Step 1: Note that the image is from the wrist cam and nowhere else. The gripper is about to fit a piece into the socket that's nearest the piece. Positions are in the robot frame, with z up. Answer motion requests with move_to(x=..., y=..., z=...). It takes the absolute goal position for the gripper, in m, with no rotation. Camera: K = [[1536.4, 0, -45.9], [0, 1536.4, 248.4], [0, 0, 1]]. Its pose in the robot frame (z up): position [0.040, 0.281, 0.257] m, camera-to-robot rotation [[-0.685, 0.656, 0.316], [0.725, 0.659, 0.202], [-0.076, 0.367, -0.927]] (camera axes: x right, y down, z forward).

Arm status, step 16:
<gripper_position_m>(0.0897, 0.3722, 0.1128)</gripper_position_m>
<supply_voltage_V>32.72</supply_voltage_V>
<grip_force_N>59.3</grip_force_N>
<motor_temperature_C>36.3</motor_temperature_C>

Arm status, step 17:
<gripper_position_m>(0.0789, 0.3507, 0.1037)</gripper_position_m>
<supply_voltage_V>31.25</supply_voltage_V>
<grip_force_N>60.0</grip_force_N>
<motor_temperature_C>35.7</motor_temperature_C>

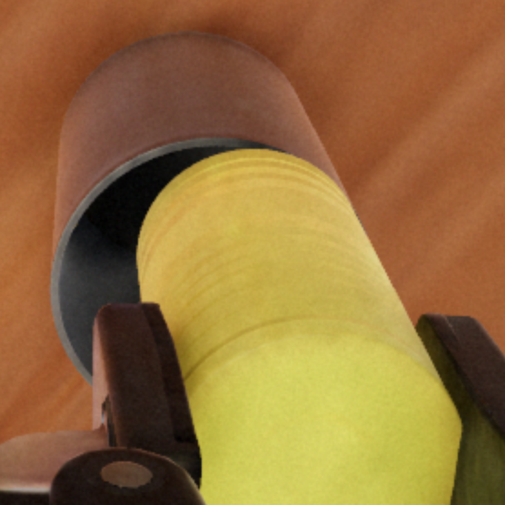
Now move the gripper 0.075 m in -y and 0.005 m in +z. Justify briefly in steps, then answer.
Now at (0.0789, 0.3507, 0.1037)
Move by (0.0000, -0.0750, 0.0050)
x: 0.0789 + 0.0000 = 0.0789
y: 0.3507 - 0.0750 = 0.2757
z: 0.1037 + 0.0050 = 0.1087
=> move_to(x=0.0789, y=0.2757, z=0.1087)

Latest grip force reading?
60.0 N

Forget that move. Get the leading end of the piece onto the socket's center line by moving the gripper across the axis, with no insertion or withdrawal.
move_to(x=0.0865, y=0.3518, z=0.1037)
